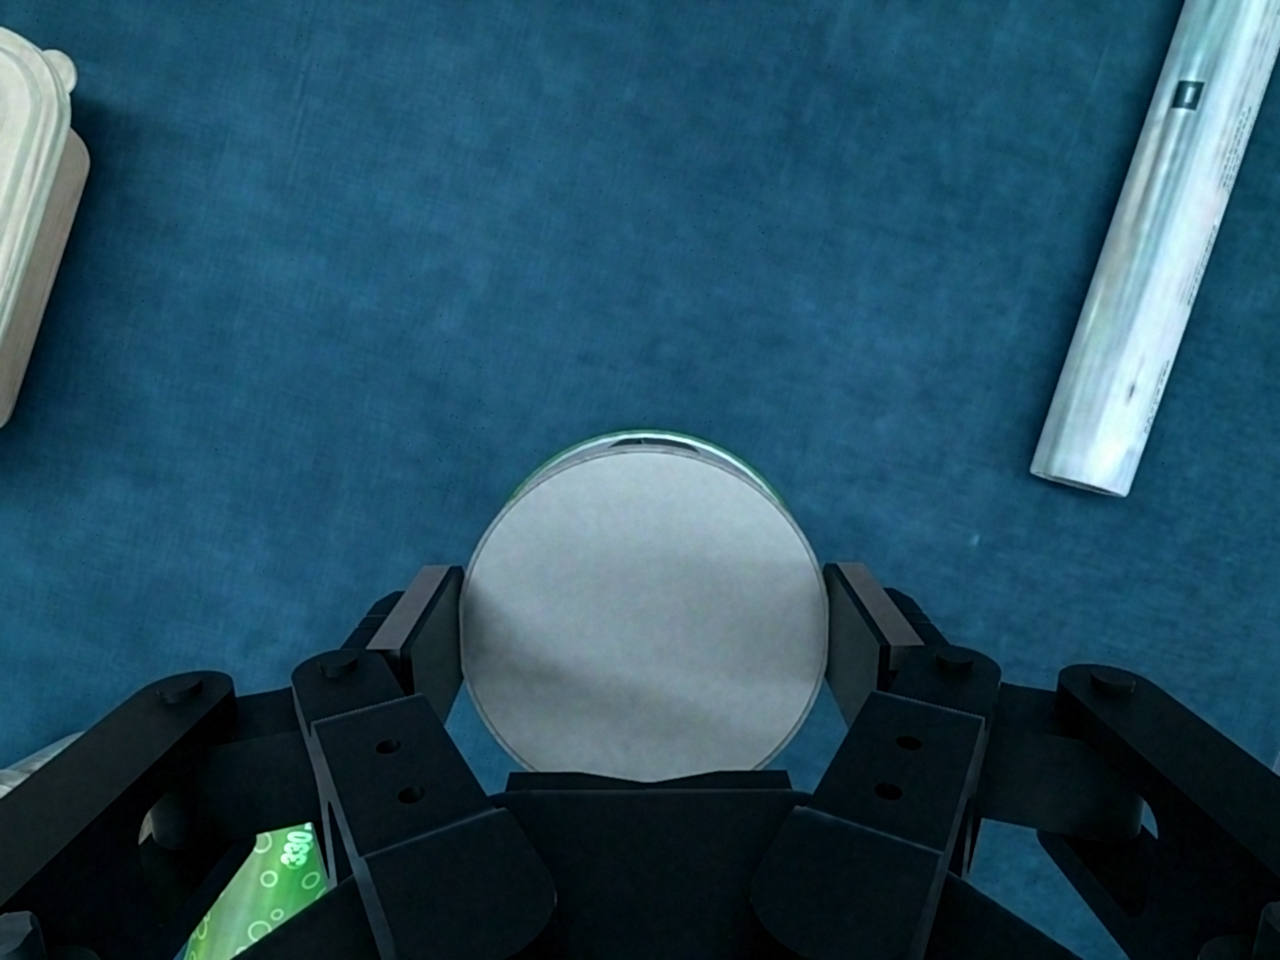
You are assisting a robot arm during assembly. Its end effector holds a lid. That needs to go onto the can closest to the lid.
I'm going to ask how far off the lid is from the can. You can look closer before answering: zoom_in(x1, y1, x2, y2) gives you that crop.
zoom_in(310, 150, 1050, 890)
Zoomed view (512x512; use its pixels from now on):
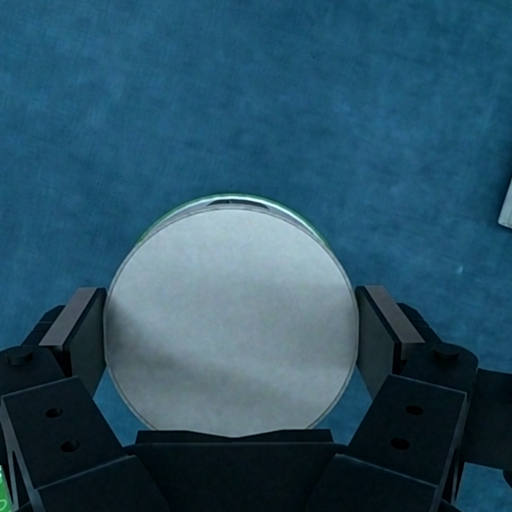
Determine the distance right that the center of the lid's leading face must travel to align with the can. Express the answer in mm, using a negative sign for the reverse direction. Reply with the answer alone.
0.2
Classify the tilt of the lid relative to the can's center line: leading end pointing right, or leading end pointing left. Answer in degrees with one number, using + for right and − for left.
-1.3
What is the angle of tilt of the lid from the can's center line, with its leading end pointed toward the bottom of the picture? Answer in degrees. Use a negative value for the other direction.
-3.5
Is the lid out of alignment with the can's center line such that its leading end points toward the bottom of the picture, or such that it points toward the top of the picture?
Up
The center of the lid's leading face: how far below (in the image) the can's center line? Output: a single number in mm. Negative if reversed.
3.7
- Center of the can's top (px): [231, 310]
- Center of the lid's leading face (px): [230, 327]
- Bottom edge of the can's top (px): [231, 424]
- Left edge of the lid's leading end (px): [106, 327]
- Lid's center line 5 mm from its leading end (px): [230, 332]
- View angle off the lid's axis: 17.2 degrees
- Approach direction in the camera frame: [0.02, -0.06, 1.00]
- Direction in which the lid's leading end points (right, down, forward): [0.00, -0.12, 0.99]
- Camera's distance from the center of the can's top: 16.2 cm
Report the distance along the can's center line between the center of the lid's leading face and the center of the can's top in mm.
Can't tell exactly from nearly end-on: about 0 to 10 mm. A side view would settle it.
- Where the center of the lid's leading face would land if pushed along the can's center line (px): [231, 322]
